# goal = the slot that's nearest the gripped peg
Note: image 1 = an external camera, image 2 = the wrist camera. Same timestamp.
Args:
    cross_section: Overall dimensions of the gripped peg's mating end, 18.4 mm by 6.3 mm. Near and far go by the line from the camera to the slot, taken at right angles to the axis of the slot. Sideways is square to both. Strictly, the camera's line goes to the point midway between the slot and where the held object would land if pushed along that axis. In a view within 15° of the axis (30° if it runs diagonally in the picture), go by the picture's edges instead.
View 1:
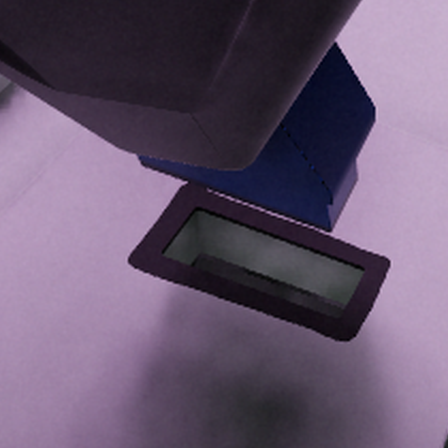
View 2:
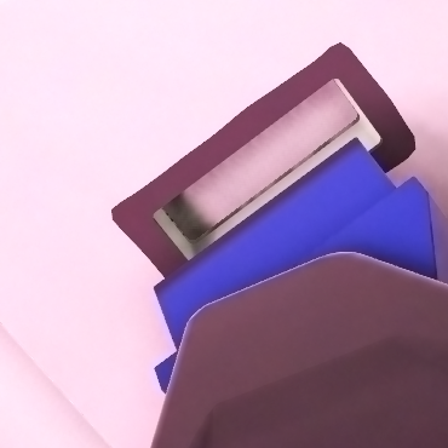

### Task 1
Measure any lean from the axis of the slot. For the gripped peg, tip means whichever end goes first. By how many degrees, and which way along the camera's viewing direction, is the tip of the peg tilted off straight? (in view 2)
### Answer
14° toward the camera

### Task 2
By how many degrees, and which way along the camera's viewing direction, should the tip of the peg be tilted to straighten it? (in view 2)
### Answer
14° away from the camera

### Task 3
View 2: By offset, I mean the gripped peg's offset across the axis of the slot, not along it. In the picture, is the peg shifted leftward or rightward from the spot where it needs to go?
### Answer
It's shifted leftward.
